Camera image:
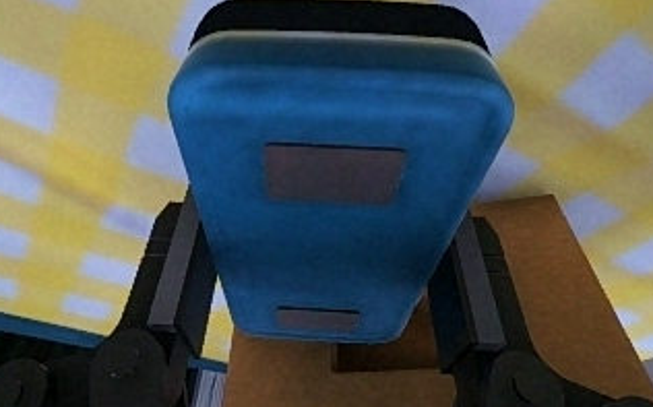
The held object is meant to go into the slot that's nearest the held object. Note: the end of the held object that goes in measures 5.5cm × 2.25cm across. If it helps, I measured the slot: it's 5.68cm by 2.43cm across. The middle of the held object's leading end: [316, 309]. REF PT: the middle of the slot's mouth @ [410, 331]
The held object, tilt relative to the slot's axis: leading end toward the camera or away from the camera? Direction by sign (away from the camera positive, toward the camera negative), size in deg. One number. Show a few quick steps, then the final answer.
Leading end at [316, 309]
50 mm back along its center line: [322, 236]
If it were straight, that would be at [277, 230]
The difference has a component of 16.5 px toward the camera
At about 2.99 px/mm, that's 16.5 / 2.99 = 5.5 mm
Its rear end leans asin(5.5 / 50) = 6° that way, so its leading end points away from the camera
Final answer: +6
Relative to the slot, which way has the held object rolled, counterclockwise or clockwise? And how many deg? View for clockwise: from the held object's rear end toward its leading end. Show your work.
Across its leading end, its midline runs from [256, 305] to [376, 312]
Matched to the slot, that would run from [256, 307] to [376, 310]
So it's rolled about 2° clockwise
Final answer: clockwise, 2°
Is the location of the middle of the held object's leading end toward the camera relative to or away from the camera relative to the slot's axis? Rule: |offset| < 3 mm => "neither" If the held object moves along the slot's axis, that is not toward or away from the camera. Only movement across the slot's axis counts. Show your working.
Leading end at [316, 309], slot at [410, 331]
Gap along the axis ≈ 7.5 mm
Pushed straight in, it lands at [320, 317]
Its miss has a component of 41.5 px away from the camera
Scale that way ≈ 2.81 px/mm
Offset = 41.5 / 2.81 = 14.8 mm
Final answer: away
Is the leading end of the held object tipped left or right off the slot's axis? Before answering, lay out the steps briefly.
Leading end at [316, 309]
50 mm back along its center line: [322, 236]
If it were straight, that would be at [277, 230]
The difference has a component of 42.1 px right
At about 3.64 px/mm, that's 42.1 / 3.64 = 11.6 mm
Its rear end leans asin(11.6 / 50) = 13° that way, so its leading end points left
Final answer: left
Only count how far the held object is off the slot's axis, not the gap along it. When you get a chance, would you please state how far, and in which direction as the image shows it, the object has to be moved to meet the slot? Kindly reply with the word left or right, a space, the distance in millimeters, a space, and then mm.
right 29.1 mm
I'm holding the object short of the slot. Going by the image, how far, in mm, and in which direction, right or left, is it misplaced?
29.1 mm, left
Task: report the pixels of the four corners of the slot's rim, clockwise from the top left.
[329, 304], [486, 291], [509, 364], [330, 373]
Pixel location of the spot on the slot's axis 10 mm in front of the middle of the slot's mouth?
[408, 319]
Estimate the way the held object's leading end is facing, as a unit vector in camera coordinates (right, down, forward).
[-0.01, 0.68, 0.73]
